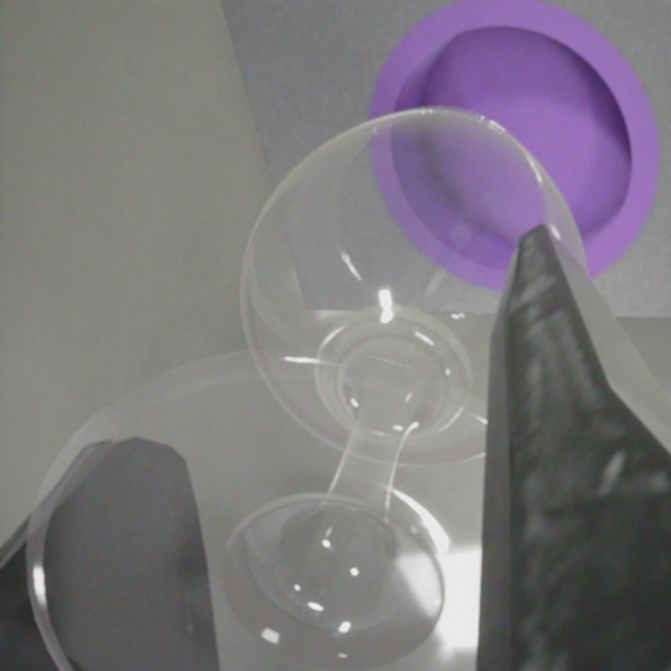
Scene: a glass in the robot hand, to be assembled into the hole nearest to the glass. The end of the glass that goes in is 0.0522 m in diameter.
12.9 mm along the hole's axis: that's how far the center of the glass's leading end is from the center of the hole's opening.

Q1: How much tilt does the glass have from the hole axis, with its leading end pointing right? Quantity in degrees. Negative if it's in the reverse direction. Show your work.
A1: Leading end at [440, 218]
50 mm back along its center line: [413, 309]
If it were straight, that would be at [330, 329]
The difference has a component of 80.1 px right
At about 5.5 px/mm, that's 80.1 / 5.5 = 14.6 mm
Its tail end leans asin(14.6 / 50) = 17° that way, so its leading end points left
=> -17
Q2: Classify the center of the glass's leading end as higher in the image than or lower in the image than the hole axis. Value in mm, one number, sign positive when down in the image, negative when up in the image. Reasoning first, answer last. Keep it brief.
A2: Leading end at [440, 218], hole at [505, 157]
Gap along the axis ≈ 12.9 mm
Pushed straight in, it lands at [461, 196]
Its miss has a component of 44.7 px down in the image
Scale that way ≈ 4.27 px/mm
Offset = 44.7 / 4.27 = 10.5 mm
=> 10.5
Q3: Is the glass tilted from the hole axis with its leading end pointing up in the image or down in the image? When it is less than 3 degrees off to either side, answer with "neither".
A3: Down
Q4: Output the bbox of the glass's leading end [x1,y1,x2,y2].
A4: [331, 106, 550, 318]
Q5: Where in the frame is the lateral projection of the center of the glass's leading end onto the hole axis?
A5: [486, 178]
